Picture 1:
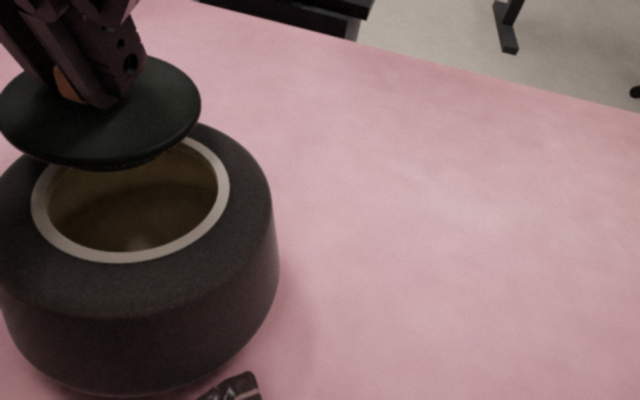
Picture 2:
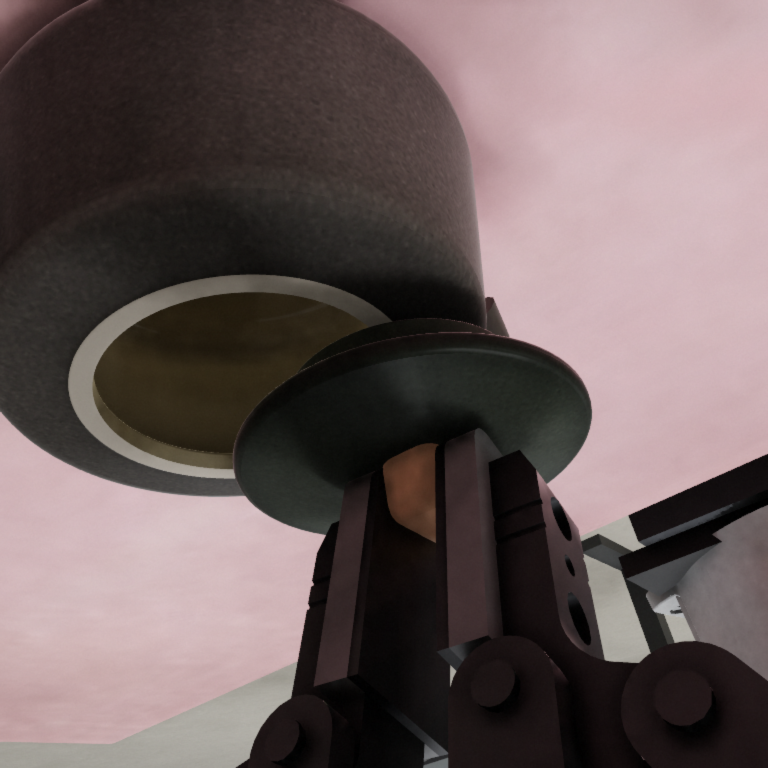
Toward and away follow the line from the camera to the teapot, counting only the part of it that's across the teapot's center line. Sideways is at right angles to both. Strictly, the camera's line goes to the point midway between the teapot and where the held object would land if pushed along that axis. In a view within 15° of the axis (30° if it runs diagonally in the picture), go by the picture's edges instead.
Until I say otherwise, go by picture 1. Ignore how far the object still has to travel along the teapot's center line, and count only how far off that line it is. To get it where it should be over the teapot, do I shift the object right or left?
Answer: right
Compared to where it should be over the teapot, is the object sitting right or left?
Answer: left
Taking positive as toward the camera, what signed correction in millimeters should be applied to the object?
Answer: +26.7 mm
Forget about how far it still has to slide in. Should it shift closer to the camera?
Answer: Yes
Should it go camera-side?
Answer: Yes.
